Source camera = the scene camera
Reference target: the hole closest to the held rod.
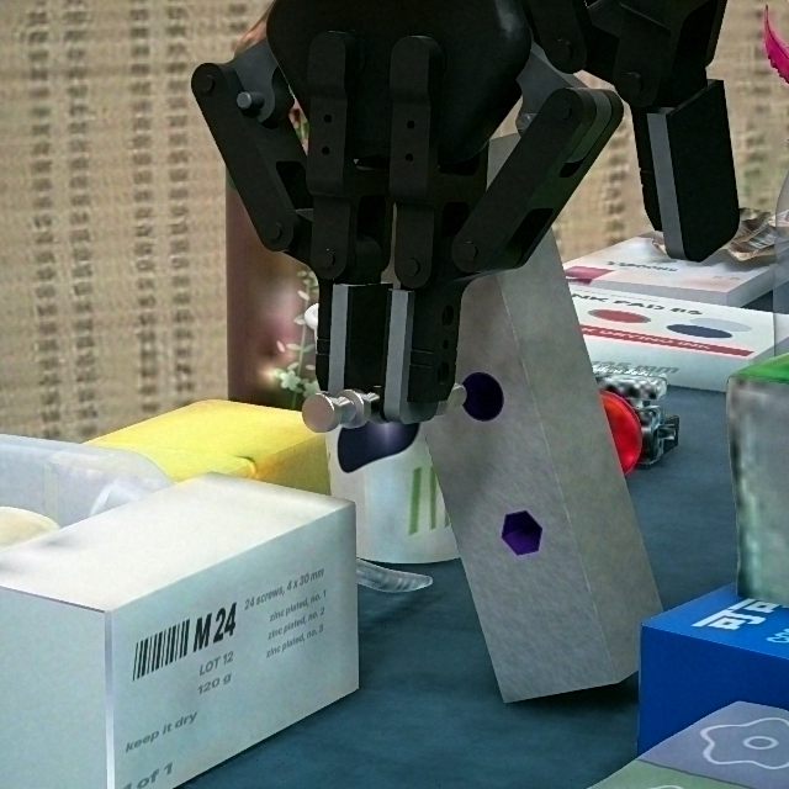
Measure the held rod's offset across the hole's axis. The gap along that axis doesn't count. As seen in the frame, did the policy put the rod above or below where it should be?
Above
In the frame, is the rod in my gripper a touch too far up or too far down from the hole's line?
up
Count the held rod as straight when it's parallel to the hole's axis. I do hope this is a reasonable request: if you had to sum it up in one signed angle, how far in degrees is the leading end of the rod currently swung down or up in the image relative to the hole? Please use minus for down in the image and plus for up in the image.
-7°
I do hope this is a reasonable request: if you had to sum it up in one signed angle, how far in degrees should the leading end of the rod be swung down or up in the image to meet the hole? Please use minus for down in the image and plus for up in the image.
+7°
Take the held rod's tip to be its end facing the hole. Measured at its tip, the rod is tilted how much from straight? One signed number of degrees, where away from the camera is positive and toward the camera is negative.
+3°
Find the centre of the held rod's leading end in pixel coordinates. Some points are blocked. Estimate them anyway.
x=458, y=393
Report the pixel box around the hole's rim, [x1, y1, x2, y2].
[461, 374, 502, 419]
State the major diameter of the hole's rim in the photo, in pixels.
46
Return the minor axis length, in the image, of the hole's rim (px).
39
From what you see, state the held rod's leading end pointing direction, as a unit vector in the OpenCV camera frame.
[0.51, -0.07, 0.86]
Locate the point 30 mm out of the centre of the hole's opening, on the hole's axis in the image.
x=432, y=417
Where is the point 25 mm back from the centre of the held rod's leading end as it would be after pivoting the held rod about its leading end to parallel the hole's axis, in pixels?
x=416, y=411
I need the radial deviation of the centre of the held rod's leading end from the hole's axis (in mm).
4
